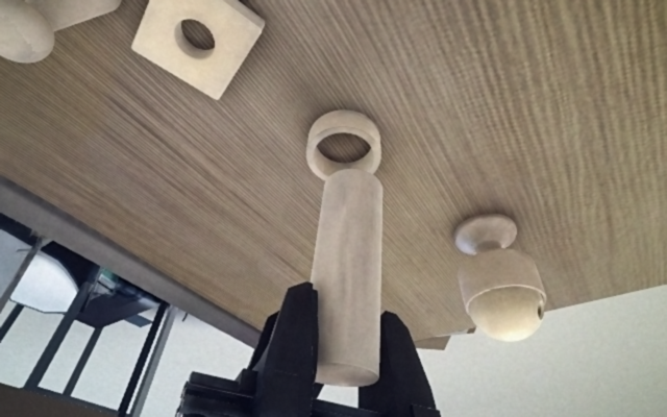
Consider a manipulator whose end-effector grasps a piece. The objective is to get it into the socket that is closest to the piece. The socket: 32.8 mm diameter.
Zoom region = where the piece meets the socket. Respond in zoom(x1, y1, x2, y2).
zoom(100, 7, 510, 417)
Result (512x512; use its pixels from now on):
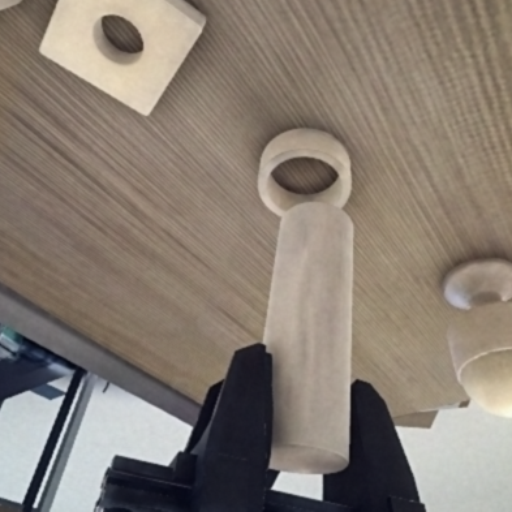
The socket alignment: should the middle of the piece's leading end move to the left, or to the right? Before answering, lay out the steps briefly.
Leading end at (316, 225), socket at (304, 188)
Gap along the axis ≈ 23.2 mm
Pushed straight in, it lands at (317, 189)
Its miss has a component of 13.0 px to the right
Scale that way ≈ 2.29 px/mm
Offset = 13.0 / 2.29 = 5.7 mm
So: left
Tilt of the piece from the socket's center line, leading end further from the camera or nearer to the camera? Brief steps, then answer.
If it were straight, the piece would be seen about 44° from end-on
It's seen about 49° from end-on
Its rear end leans 49 - 44 = 5° further from the camera, so its leading end points nearer to the camera
So: nearer
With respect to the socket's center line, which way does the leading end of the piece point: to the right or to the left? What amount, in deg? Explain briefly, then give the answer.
Leading end at (316, 225)
50 mm back along its center line: (307, 336)
If it were straight, that would be at (315, 330)
The difference has a component of 7.5 px to the left
At about 2.99 px/mm, that's 7.5 / 2.99 = 2.5 mm
Its rear end leans asin(2.5 / 50) = 3° that way, so its leading end points to the right
So: right, 3 deg
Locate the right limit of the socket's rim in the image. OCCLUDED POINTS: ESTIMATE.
(342, 189)
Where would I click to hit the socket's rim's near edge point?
(304, 157)
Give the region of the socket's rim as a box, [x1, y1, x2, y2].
[267, 157, 341, 216]
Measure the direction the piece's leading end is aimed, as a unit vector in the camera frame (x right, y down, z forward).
[0.09, -0.78, 0.61]
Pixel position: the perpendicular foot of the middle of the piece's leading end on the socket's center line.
(302, 224)
